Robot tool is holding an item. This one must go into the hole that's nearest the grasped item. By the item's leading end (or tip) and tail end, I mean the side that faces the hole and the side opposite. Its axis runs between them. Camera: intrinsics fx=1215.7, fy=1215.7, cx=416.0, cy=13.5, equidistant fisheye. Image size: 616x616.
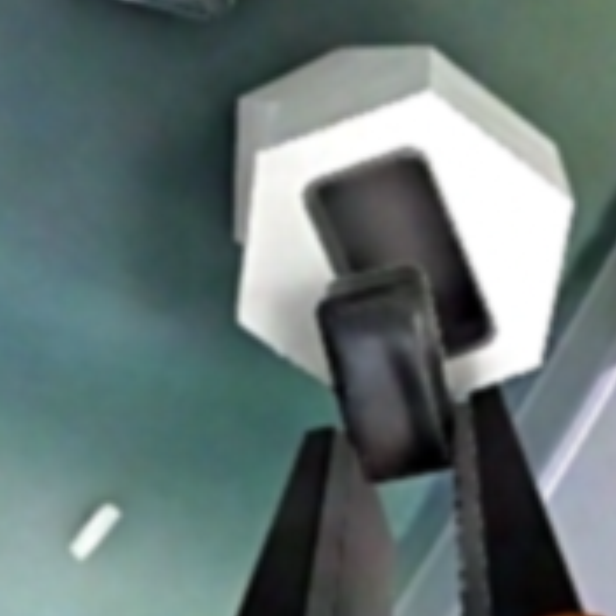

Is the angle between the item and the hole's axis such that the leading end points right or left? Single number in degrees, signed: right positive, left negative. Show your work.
Leading end at [393, 361]
10 mm back along its center line: [390, 383]
If it were straight, that would be at [390, 394]
The difference has a component of 1.4 px left
At about 7.57 px/mm, that's 1.4 / 7.57 = 0.2 mm
Its tail end leans asin(0.2 / 10) = 1° that way, so its leading end points right
Final answer: 1
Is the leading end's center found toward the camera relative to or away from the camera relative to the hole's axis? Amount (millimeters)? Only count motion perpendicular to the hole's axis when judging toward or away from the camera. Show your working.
Leading end at [393, 361], hole at [401, 265]
Gap along the axis ≈ 2.9 mm
Pushed straight in, it lands at [393, 352]
Its miss has a component of 86.5 px away from the camera
Scale that way ≈ 6.44 px/mm
Offset = 86.5 / 6.44 = 13.4 mm
Final answer: away, 13.4 mm
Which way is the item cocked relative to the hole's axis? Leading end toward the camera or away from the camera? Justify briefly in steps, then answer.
Leading end at [393, 361]
10 mm back along its center line: [390, 383]
If it were straight, that would be at [390, 394]
The difference has a component of 10.5 px toward the camera
At about 6.58 px/mm, that's 10.5 / 6.58 = 1.6 mm
Its tail end leans asin(1.6 / 10) = 9° that way, so its leading end points away from the camera
Final answer: away
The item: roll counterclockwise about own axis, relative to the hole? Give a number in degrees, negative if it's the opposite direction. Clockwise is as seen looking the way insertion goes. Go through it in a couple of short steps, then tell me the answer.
Across its leading end, its midline runs from [343, 371] to [443, 350]
Matched to the hole, that would run from [345, 378] to [441, 343]
So it's rolled about 8° clockwise
Final answer: -8
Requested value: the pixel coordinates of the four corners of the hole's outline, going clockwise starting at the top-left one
[303, 192], [419, 149], [495, 335], [384, 373]
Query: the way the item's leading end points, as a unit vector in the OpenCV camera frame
[0.02, -0.02, 1.00]
